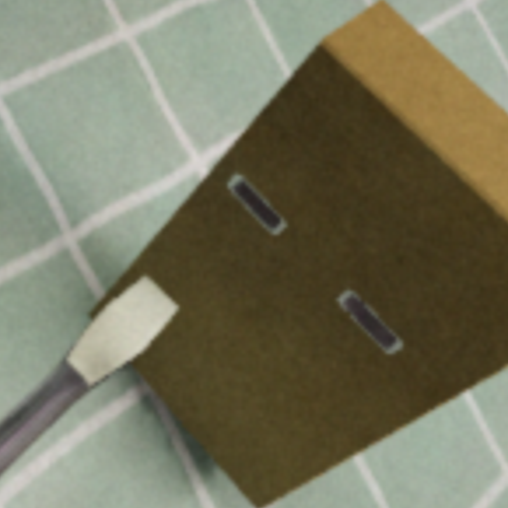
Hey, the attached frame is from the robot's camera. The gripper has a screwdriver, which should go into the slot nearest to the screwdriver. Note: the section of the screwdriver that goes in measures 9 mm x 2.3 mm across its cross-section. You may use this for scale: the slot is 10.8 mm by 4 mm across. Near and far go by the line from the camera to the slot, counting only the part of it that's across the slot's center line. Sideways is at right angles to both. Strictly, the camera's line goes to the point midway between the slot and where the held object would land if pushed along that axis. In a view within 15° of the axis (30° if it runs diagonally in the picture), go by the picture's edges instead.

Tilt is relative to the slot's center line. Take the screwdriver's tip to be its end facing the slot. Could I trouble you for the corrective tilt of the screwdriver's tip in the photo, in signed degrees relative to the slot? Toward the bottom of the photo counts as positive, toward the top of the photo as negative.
+3.8°

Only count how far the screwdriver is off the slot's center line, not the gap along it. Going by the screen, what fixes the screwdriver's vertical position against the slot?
Bring it higher

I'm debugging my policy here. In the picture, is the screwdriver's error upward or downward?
Downward

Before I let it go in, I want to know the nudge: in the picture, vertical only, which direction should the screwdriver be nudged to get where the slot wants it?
Up

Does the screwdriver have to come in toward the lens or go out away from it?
in

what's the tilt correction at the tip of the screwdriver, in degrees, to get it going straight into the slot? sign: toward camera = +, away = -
+6.3°
